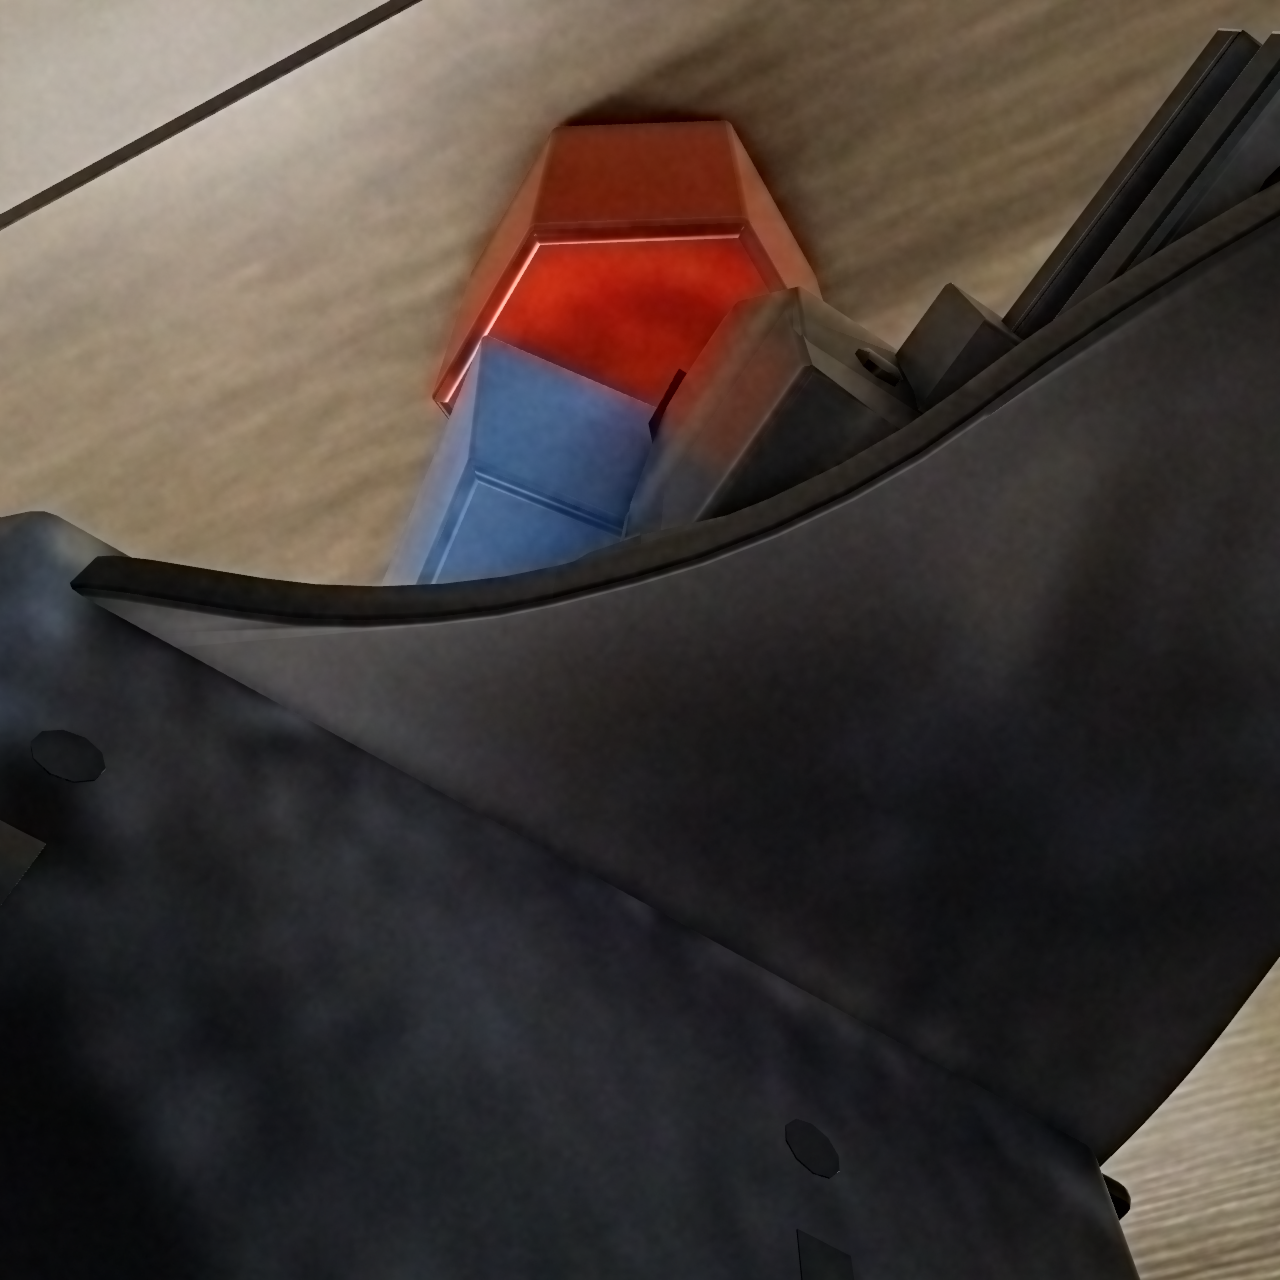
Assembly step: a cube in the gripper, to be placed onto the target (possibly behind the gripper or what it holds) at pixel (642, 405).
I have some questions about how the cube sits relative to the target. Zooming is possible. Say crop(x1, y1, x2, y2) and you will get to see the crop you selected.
crop(60, 130, 850, 920)
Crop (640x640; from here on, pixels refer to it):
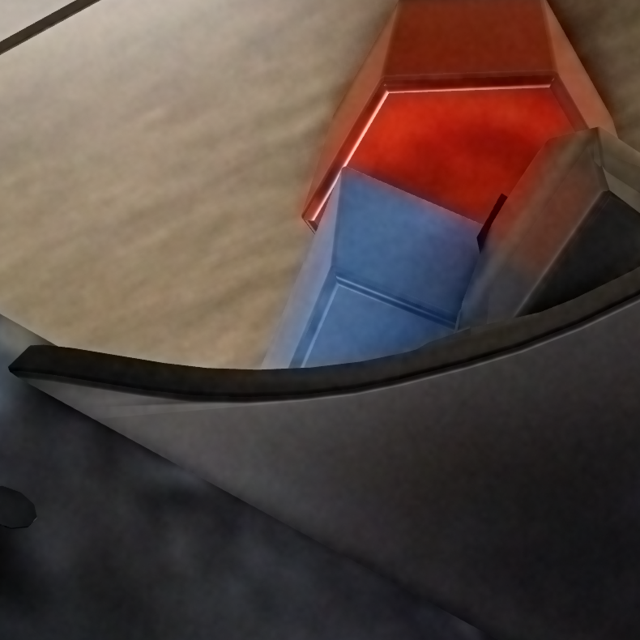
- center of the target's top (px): x=471, y=222
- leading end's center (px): x=426, y=342
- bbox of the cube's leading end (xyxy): [244, 163, 615, 496]
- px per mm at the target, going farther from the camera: 7.3
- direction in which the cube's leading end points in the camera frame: [-0.06, -0.45, 0.89]
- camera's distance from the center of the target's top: 15.2 cm
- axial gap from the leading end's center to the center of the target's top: 31.9 mm
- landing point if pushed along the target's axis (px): x=435, y=219
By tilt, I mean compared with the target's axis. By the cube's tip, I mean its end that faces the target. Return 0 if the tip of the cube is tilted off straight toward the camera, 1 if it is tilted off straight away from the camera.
1
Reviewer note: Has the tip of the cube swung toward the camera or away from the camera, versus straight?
The tip has swung 6° away from the camera.
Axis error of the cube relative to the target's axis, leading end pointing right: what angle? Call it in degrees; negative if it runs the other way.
-3
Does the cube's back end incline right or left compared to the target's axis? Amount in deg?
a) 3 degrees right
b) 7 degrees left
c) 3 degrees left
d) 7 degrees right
a
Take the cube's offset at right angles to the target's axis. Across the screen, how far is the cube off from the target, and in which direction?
4.7 mm to the left
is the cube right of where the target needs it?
no
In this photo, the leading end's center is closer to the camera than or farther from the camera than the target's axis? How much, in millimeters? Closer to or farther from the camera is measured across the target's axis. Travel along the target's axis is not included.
closer, 0.2 mm
